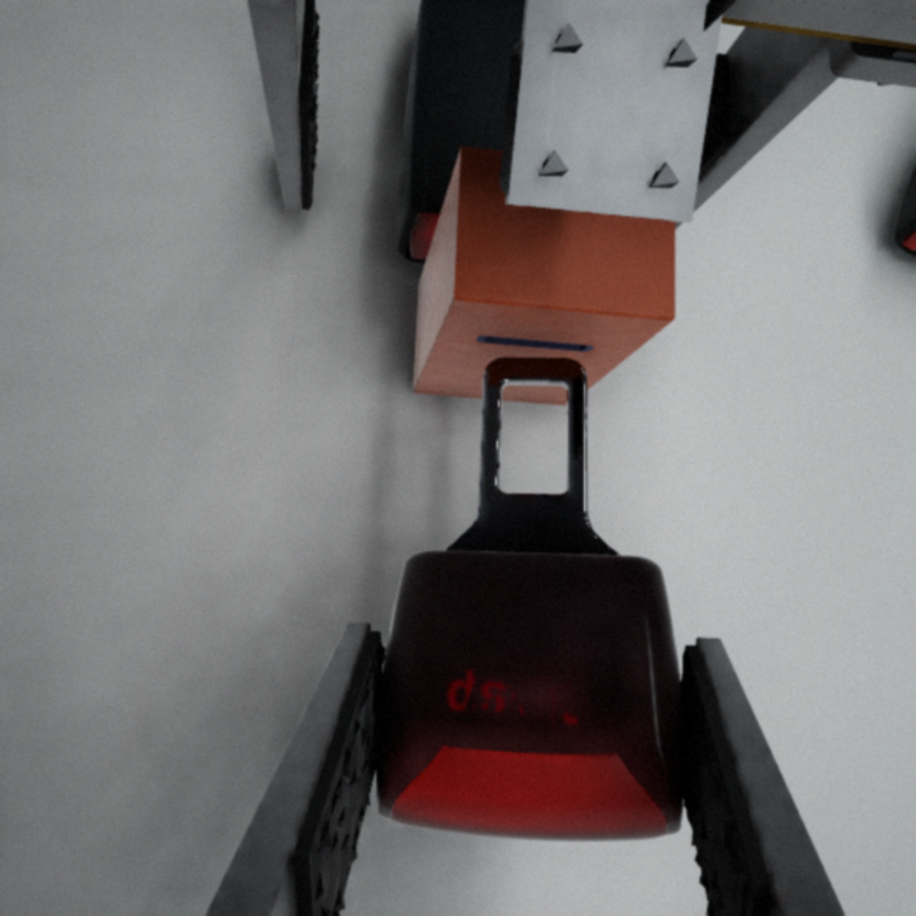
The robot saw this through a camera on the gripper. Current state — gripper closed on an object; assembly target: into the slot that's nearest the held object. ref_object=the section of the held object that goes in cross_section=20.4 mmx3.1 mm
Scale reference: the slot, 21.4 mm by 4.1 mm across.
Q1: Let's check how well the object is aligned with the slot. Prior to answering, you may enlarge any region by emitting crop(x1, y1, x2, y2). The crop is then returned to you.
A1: crop(290, 290, 800, 800)
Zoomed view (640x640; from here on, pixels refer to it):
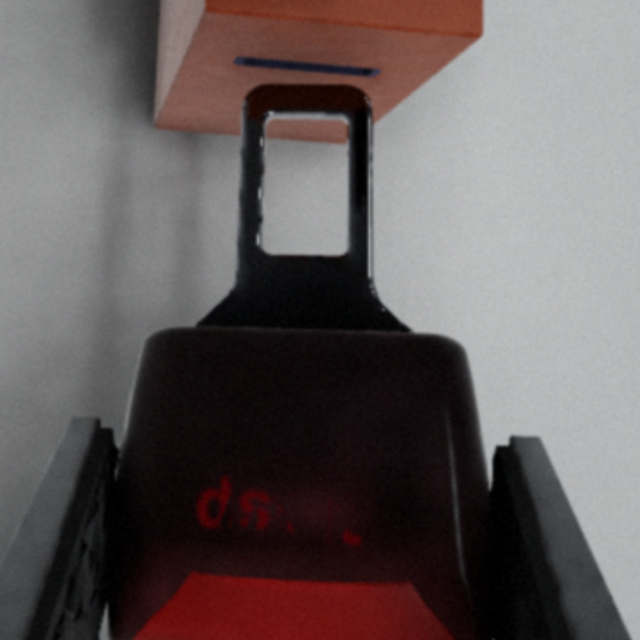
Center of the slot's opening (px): (307,67)
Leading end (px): (307,86)
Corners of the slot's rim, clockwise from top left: (245,57), (374,69), (367,76), (240,65)
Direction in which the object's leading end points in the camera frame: [0.05, -0.94, 0.33]
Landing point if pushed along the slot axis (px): (308,58)
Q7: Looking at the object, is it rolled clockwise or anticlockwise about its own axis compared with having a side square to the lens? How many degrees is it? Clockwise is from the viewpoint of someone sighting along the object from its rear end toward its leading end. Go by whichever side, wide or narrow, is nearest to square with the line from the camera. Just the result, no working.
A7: 1° clockwise
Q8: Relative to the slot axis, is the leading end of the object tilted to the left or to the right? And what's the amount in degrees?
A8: 1° left
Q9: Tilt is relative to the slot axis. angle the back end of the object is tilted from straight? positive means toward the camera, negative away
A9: +9°
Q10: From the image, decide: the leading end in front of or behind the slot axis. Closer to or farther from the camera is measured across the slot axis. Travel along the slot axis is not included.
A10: In front
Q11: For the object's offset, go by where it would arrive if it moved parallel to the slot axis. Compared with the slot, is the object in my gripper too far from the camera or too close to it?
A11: It's too close to the camera.
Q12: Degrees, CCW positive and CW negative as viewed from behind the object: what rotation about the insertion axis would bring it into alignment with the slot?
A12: -13°
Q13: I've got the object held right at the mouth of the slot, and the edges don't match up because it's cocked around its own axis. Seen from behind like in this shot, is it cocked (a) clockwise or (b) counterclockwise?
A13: b
